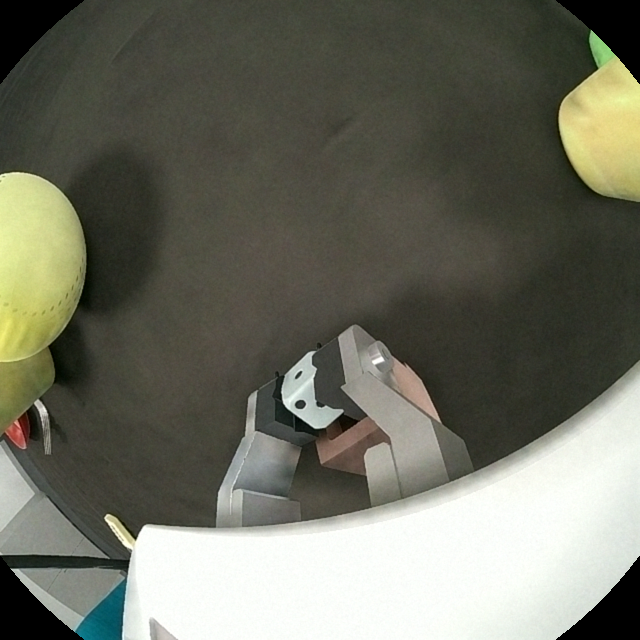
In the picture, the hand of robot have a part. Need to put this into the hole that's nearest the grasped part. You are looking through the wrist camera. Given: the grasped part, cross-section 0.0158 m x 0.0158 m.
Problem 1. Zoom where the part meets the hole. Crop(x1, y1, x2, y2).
crop(280, 340, 400, 460)
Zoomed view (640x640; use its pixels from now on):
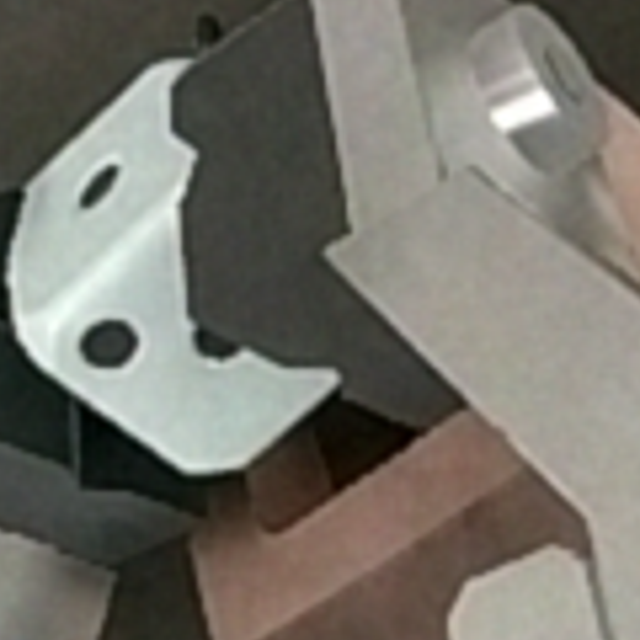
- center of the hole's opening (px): [330, 367]
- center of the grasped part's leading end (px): [285, 338]
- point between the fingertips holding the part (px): [178, 163]
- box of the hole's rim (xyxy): [208, 194, 477, 544]
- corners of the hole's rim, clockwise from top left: [208, 339], [391, 194], [477, 397], [265, 544]
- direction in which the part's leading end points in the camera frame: [0.67, 0.66, 0.32]
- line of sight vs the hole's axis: 45°
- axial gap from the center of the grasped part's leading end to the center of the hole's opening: 5 mm
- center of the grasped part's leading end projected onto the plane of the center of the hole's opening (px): [338, 364]
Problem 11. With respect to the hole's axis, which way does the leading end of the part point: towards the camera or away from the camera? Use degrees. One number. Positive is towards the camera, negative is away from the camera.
+10
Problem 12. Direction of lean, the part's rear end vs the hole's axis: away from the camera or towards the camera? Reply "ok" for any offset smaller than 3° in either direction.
away
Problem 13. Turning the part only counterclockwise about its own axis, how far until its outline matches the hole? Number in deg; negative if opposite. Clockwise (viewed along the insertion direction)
-12
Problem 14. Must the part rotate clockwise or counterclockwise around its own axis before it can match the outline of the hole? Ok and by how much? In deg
12° clockwise
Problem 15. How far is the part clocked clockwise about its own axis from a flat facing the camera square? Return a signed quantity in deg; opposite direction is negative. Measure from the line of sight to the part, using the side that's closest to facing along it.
+15
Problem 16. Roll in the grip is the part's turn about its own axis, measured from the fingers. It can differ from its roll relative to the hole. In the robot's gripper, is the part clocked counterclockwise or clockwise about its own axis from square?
counterclockwise
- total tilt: 14°
